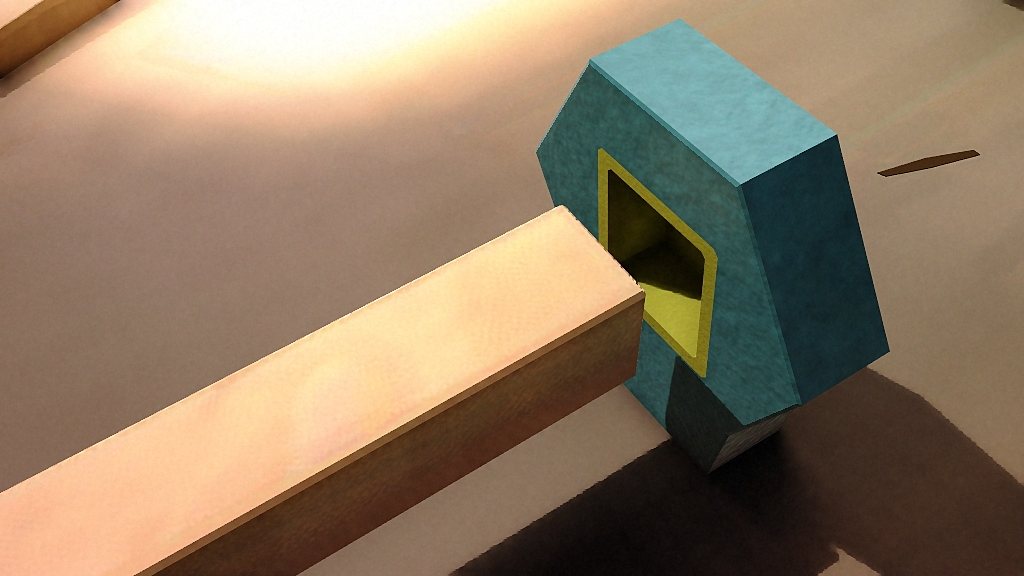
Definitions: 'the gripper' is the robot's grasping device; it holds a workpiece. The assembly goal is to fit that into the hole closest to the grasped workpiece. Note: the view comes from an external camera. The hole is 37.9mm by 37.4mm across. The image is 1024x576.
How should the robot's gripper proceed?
Twist the workpiece 5° counterclockwise, as seen from its rear end. Then push it straight in.

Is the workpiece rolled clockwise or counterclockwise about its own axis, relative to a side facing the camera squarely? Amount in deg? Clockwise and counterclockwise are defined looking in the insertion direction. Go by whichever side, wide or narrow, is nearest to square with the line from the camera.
counterclockwise, 31°

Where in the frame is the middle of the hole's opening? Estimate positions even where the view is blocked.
(652, 264)

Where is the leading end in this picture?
(600, 290)

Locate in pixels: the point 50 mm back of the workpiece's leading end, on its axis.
(424, 387)

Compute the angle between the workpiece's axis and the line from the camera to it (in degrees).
67°

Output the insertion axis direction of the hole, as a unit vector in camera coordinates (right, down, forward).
[0.84, -0.43, 0.33]

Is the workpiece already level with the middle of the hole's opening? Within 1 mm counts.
no

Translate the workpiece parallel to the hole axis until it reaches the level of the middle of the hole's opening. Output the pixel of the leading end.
(651, 263)
